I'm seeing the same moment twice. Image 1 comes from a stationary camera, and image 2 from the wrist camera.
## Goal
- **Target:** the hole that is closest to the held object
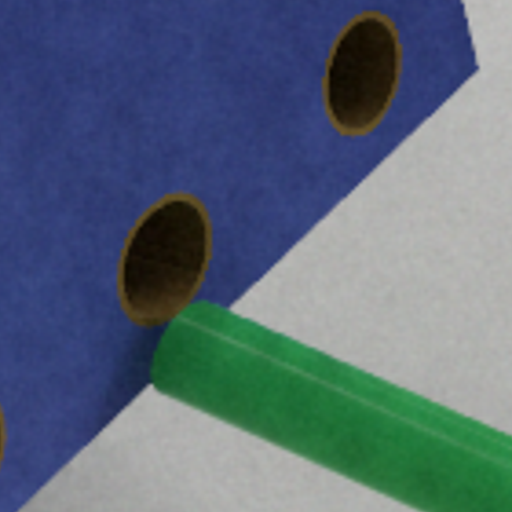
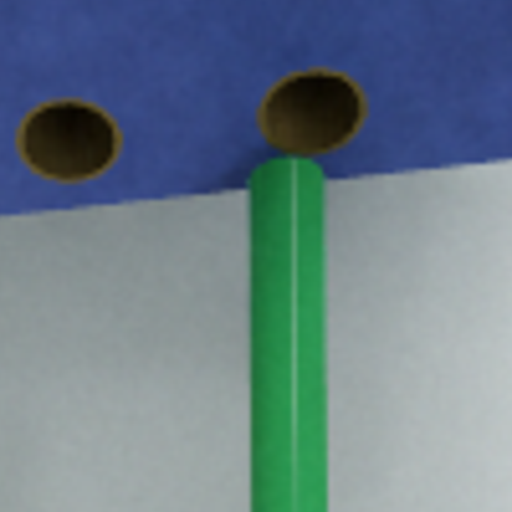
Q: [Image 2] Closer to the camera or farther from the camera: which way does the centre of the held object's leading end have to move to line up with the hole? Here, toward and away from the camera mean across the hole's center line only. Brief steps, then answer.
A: Image 2: leading end at [286, 182], hole at [311, 113]
Image 1: leading end at [185, 348], hole at [165, 259]
Let g be the gap along the axis, d the offset away from image 2's camera, and s the offset to the right in image 2
s ≈ -3.0 mm
In image 2 it looks 6.2 mm out along the axis: 0.65 g + 0.76 d + 0.01 s = 6.2
In image 1 it looks 6.4 mm across the axis (down is positive): 0.71 d - 0.7 s = 6.4
Solving: g = 2.5 mm, d = 6.1 mm
=> Closer

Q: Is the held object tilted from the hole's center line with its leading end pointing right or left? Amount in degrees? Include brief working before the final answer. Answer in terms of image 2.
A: Leading end at [286, 182]
30 mm back along its center line: [284, 432]
If it were straight, that would be at [290, 399]
The difference has a component of 7.0 px left
At about 9.26 px/mm, that's 7.0 / 9.26 = 0.8 mm
Its back end leans asin(0.8 / 30) = 2° that way, so its leading end points right
=> Right, 2°

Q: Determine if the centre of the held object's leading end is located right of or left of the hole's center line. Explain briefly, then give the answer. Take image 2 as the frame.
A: Leading end at [286, 182], hole at [311, 113]
Gap along the axis ≈ 2.5 mm
Pushed straight in, it lands at [286, 164]
Its miss has a component of 26.9 px left
Scale that way ≈ 9.12 px/mm
Offset = 26.9 / 9.12 = 2.9 mm
=> Left

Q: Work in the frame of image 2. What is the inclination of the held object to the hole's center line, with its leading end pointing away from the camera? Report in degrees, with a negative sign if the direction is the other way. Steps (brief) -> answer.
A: Leading end at [286, 182]
30 mm back along its center line: [284, 432]
If it were straight, that would be at [290, 399]
The difference has a component of 36.8 px farther from the camera
At about 6.7 px/mm, that's 36.8 / 6.7 = 5.5 mm
Its back end leans asin(5.5 / 30) = 11° that way, so its leading end points closer to the camera
=> -11
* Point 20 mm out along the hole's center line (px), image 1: [369, 313]
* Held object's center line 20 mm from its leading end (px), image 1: [392, 444]
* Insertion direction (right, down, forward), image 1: [-0.69, -0.18, 0.70]
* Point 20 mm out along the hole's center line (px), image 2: [315, 257]
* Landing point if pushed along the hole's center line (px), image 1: [160, 341]

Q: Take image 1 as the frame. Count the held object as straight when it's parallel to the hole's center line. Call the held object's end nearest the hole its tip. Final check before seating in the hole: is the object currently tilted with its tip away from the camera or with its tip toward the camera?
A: It is tilted with its tip 6° toward the camera.

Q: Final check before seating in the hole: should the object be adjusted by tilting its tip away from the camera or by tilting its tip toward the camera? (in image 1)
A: It should be adjusted by tilting its tip 6° away from the camera.
